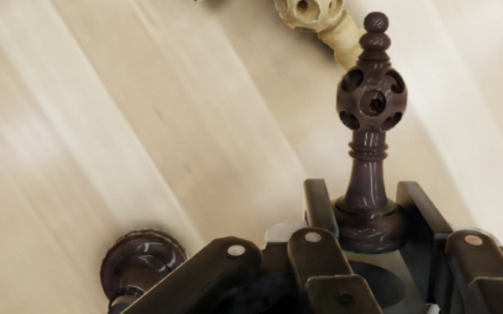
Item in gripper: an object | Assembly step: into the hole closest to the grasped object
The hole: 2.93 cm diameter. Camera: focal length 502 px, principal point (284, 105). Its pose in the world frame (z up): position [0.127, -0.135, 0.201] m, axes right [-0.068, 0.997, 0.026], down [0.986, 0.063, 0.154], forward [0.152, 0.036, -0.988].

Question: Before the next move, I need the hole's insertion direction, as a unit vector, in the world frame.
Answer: [1.00, 0.00, 0.00]
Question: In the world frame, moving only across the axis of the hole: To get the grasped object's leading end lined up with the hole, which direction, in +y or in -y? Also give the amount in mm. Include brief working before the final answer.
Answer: Move right ≈ -0.6 mm, along [0.00, 0.98, 0.22]
Move away from the camera ≈ -5.6 mm, along [0.00, 0.22, -0.98]
y: -0.6 × 0.98 + -5.6 × 0.22 = -1.8 mm
So: -y, 1.8 mm
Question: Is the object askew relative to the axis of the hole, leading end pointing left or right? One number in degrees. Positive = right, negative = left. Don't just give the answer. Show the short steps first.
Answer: Leading end at (363, 234)
50 mm back along its center line: (370, 76)
If it were straight, that would be at (379, 76)
The difference has a component of 8.7 px left
At about 3.4 px/mm, that's 8.7 / 3.4 = 2.6 mm
Its back end leans asin(2.6 / 50) = 3° that way, so its leading end points right
So: 3
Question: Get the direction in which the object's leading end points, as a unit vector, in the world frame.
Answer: [1.00, 0.06, -0.01]
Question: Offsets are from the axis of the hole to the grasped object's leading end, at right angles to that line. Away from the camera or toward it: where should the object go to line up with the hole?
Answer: Toward it
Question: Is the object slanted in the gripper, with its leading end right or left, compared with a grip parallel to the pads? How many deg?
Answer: Right, 1°
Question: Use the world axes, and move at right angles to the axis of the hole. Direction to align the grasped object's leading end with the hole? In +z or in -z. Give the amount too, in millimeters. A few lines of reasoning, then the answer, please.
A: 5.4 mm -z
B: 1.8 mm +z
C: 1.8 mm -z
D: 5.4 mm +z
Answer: Move right ≈ -0.6 mm, along [0.00, 0.98, 0.22]
Move away from the camera ≈ -5.6 mm, along [0.00, 0.22, -0.98]
z: -0.6 × 0.22 + -5.6 × -0.98 = 5.4 mm
So: D
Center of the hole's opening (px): (357, 282)
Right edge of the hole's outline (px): (406, 290)
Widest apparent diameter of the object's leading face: 91 px
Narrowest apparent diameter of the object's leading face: 37 px
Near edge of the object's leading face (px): (362, 255)
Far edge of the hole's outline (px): (359, 261)
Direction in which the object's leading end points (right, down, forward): [-0.01, 0.99, 0.17]
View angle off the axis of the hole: 63°
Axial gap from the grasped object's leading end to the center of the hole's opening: 13.2 mm
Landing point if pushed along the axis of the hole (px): (360, 274)
